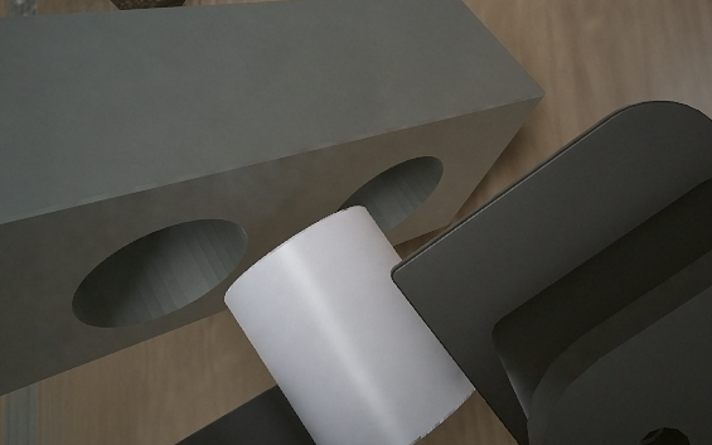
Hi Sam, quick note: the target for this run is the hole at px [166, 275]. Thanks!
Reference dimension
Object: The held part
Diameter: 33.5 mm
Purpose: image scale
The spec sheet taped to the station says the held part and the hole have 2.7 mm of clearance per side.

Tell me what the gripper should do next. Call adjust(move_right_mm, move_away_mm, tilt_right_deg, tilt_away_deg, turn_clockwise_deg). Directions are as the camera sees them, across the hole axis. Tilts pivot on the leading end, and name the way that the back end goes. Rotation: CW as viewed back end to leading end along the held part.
adjust(-25.4, 12.0, -4, -13, 0)
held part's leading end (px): (296, 253)
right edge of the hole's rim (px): (246, 233)
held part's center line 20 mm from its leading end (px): (351, 335)
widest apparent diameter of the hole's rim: 190 px
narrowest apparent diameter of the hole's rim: 80 px
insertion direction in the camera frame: [-0.53, -0.77, 0.36]
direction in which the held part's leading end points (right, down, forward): [-0.57, -0.81, 0.14]
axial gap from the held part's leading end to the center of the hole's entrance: 15 mm
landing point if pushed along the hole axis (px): (261, 196)
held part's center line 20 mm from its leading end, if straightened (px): (346, 335)
